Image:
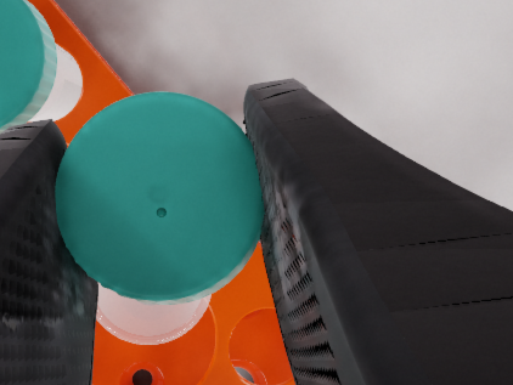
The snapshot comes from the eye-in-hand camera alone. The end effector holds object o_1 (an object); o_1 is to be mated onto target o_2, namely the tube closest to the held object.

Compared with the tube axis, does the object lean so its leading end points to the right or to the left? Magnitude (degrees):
5° right
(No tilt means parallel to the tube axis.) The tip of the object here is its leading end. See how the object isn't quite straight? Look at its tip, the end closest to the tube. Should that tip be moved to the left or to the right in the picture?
Left
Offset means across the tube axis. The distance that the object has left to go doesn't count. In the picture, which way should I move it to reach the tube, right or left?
left
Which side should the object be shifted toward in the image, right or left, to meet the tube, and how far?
Left, 2.4 mm
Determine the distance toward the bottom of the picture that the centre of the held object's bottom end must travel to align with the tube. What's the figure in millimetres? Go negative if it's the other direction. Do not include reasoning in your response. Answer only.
+11.0
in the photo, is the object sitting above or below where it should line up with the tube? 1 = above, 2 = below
1
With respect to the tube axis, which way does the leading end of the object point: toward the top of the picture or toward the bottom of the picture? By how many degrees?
14° down
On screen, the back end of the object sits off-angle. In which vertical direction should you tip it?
Down
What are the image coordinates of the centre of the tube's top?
[148, 280]
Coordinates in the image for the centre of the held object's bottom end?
[167, 206]
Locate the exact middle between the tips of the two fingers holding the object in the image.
[164, 170]
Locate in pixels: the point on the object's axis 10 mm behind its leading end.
[158, 192]
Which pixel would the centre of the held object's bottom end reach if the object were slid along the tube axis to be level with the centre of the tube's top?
[167, 195]
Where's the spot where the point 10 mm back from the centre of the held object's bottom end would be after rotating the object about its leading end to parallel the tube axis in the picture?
[168, 217]
